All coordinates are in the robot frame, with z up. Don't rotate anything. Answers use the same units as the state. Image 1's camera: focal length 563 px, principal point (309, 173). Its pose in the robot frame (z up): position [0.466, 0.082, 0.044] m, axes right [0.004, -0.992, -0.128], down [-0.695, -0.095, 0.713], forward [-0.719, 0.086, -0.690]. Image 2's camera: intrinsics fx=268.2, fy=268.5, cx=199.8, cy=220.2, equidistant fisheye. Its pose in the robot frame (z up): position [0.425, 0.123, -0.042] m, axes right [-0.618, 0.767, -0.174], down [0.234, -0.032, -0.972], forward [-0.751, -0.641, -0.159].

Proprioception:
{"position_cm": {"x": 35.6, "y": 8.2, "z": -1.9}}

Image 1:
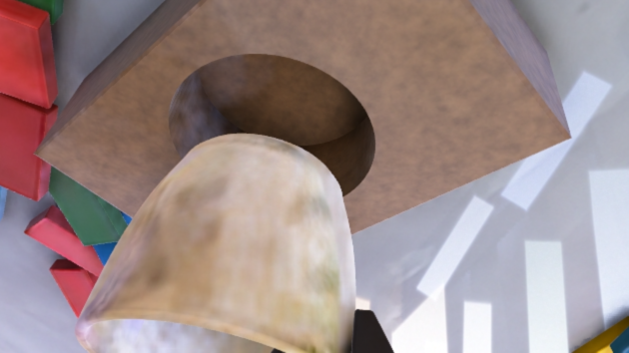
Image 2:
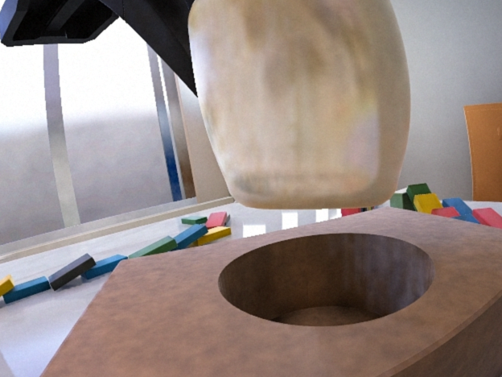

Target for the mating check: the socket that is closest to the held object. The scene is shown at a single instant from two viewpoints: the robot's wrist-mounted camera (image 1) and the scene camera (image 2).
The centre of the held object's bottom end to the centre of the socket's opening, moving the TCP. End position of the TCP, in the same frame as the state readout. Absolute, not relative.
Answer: {"x": 35.3, "y": 8.4, "z": -3.5}
